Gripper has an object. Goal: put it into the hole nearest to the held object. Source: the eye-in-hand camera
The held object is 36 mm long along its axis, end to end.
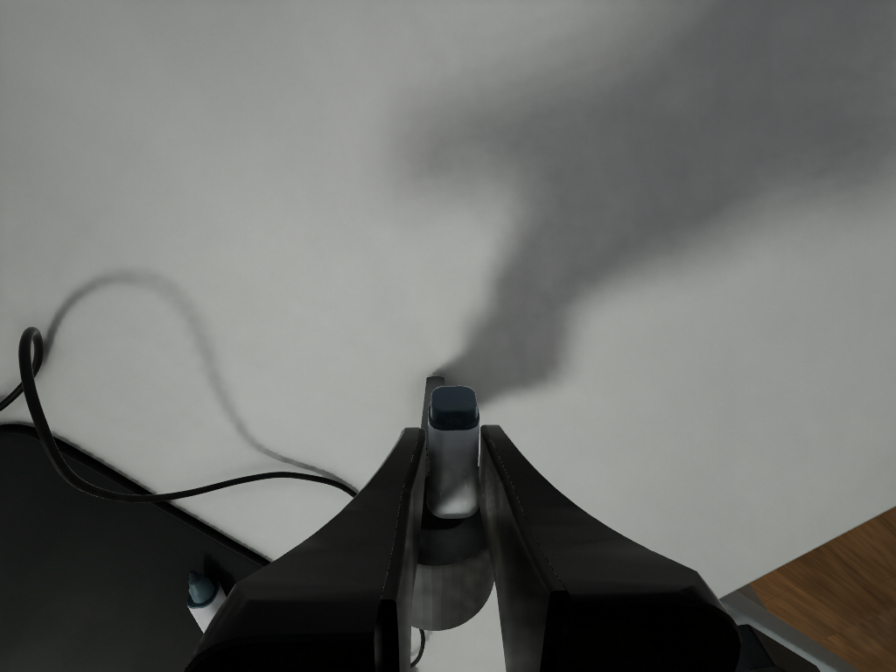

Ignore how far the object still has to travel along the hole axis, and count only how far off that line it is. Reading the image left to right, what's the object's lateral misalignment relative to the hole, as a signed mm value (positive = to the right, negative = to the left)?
+5.0 mm

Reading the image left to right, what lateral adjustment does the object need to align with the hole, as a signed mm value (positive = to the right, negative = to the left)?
-5.0 mm

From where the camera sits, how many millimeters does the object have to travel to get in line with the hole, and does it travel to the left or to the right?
5.0 mm, to the left

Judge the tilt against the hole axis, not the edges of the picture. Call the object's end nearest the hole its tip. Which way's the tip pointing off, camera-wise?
Toward the camera.

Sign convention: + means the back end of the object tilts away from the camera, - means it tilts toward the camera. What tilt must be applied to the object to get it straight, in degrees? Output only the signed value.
-2
